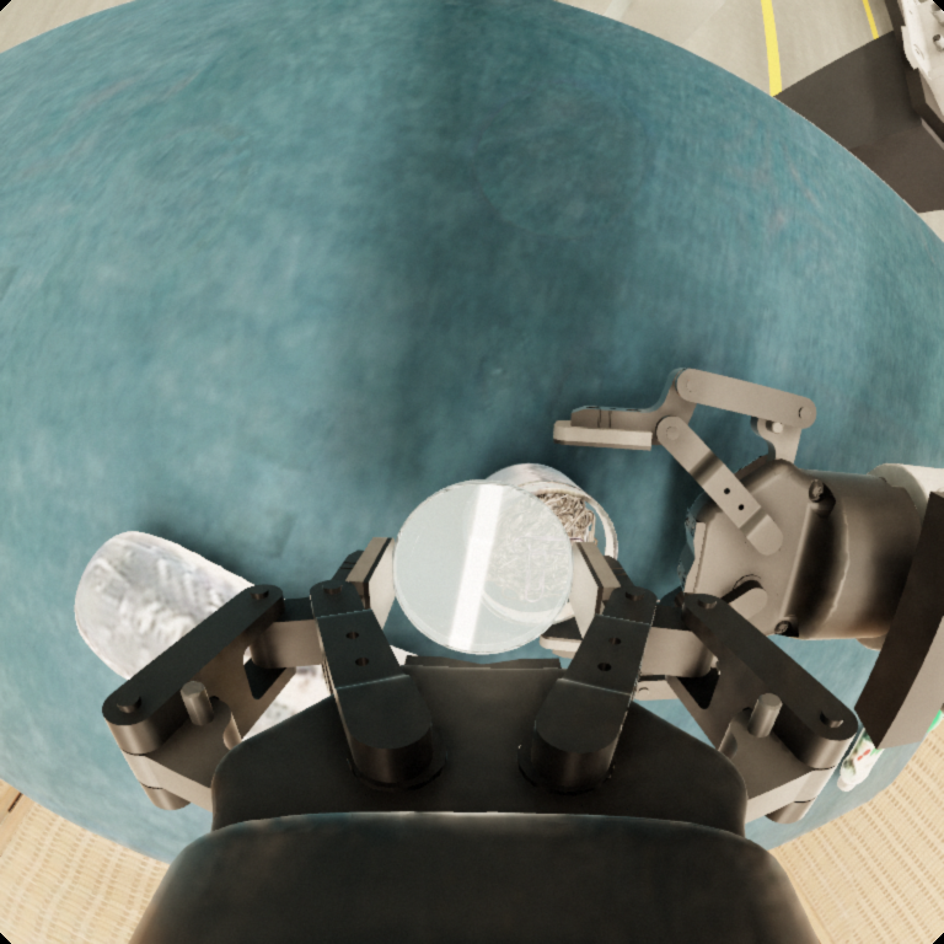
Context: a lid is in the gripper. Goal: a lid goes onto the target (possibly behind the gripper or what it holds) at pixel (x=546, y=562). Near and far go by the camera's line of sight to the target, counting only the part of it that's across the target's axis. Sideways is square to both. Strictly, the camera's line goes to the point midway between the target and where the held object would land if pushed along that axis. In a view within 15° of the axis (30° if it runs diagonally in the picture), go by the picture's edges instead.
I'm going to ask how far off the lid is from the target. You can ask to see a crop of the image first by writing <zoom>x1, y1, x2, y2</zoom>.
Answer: <zoom>220, 330, 700, 810</zoom>
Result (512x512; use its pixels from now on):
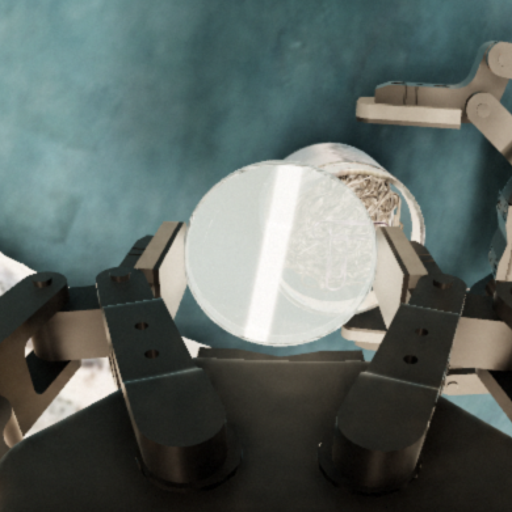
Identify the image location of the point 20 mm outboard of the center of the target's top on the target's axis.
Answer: (365, 275)
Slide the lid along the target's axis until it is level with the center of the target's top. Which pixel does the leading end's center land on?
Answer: (278, 244)
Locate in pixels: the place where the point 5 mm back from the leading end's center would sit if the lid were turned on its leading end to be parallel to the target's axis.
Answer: (282, 260)
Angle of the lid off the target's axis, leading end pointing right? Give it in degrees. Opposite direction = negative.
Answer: 3.6
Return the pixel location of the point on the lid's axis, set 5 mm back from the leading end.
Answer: (280, 258)
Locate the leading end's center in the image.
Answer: (280, 253)
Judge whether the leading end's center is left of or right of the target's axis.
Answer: Left
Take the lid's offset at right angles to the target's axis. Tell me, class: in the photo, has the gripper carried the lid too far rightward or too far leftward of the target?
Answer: It has carried it too far leftward.
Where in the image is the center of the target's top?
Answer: (349, 248)
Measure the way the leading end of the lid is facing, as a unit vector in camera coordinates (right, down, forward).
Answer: [0.02, -0.12, 0.99]
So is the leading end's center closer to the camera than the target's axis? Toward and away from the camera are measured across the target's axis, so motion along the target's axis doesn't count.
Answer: Yes
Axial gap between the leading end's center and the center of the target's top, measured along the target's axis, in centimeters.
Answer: 0.7 cm
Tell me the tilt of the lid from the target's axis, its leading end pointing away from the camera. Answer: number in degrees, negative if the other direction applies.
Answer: 9.9
